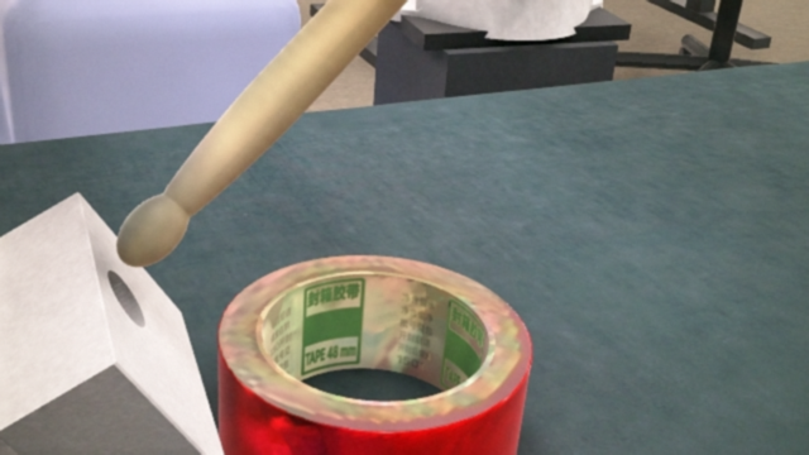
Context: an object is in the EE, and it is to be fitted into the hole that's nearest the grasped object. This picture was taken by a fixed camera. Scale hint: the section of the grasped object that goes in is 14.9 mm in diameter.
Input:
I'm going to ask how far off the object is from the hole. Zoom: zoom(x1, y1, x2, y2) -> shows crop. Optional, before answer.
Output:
zoom(40, 110, 320, 390)
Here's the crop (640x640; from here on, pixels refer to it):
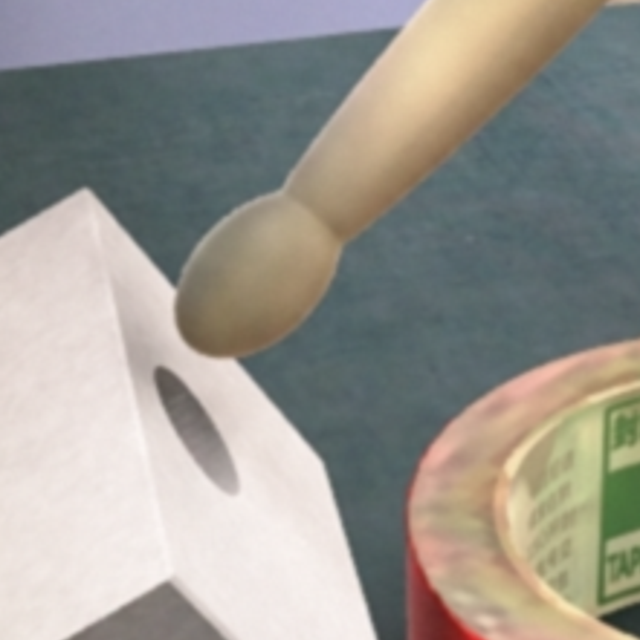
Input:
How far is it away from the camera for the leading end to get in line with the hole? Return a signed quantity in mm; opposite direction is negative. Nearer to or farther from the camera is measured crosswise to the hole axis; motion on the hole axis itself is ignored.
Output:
4
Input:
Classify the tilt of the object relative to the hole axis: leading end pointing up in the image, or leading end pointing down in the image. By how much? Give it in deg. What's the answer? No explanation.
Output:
17° down
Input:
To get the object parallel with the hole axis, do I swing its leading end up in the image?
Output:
yes
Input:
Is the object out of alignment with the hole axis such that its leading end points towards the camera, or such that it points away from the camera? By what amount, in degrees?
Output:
10° towards
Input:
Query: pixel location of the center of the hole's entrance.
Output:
(197, 431)
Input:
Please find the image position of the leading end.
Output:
(189, 347)
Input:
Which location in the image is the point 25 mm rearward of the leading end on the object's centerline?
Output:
(337, 191)
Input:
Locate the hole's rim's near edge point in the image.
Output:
(181, 441)
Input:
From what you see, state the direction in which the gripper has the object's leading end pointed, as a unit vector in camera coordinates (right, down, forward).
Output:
[-0.66, 0.74, -0.16]
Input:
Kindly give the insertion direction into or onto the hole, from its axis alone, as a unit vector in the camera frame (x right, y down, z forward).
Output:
[-0.86, 0.51, -0.02]
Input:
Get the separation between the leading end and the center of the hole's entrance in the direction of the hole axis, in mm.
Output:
5
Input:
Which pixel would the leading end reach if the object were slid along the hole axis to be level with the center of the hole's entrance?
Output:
(149, 371)
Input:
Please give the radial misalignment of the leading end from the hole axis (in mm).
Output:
10
